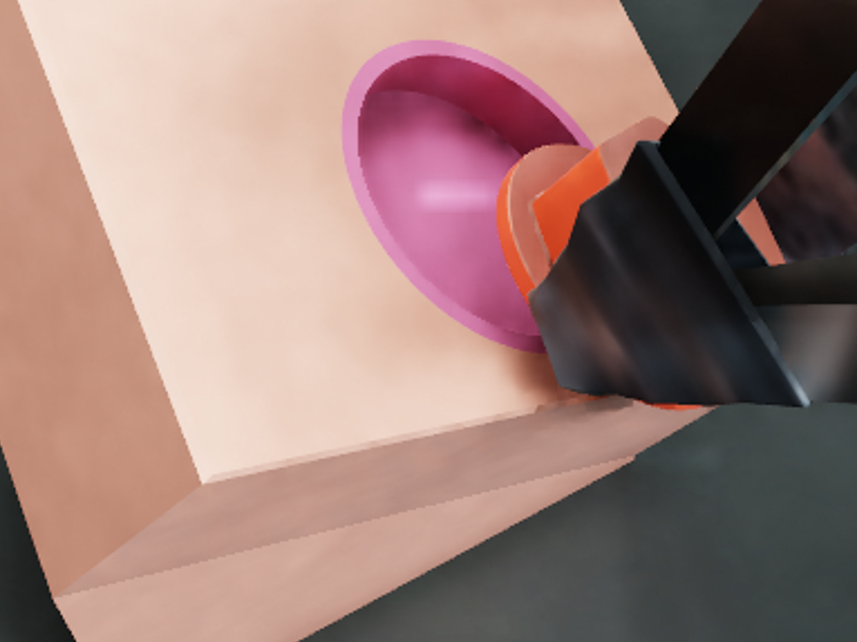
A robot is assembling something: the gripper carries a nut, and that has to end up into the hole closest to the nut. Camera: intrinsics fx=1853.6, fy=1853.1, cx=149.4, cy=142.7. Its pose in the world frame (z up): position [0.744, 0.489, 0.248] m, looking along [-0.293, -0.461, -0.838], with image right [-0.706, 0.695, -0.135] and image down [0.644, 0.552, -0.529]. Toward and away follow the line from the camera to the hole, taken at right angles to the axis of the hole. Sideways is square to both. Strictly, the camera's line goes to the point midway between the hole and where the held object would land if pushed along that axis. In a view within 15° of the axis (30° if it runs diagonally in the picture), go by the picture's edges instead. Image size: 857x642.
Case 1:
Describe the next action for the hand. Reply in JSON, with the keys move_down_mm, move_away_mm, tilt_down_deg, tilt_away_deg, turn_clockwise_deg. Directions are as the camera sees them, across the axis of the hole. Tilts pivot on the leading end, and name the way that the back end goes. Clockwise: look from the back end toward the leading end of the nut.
{"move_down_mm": -16.5, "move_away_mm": 0.4, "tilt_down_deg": 3, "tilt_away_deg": -5, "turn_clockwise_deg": 0}

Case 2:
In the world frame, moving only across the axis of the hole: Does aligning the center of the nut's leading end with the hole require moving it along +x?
No

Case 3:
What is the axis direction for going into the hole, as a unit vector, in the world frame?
[0.45, -0.38, -0.81]

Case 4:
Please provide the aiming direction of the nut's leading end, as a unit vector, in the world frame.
[0.54, -0.33, -0.78]

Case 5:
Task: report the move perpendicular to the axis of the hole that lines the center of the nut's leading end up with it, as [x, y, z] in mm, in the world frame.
[-2.7, -15.3, 5.7]

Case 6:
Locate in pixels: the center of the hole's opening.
(492, 190)

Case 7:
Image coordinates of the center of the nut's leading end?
(614, 279)

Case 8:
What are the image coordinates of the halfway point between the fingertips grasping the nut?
(634, 300)

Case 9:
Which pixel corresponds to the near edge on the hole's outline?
(402, 252)

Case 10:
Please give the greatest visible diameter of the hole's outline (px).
325 px

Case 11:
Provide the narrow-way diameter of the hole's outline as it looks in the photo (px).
205 px

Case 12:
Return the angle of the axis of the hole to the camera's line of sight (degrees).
50.9°

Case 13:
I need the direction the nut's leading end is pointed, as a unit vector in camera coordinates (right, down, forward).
[-0.50, 0.58, 0.64]

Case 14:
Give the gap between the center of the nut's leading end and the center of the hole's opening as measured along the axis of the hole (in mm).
6.1 mm

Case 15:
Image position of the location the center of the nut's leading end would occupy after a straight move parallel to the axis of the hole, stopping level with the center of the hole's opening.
(579, 304)
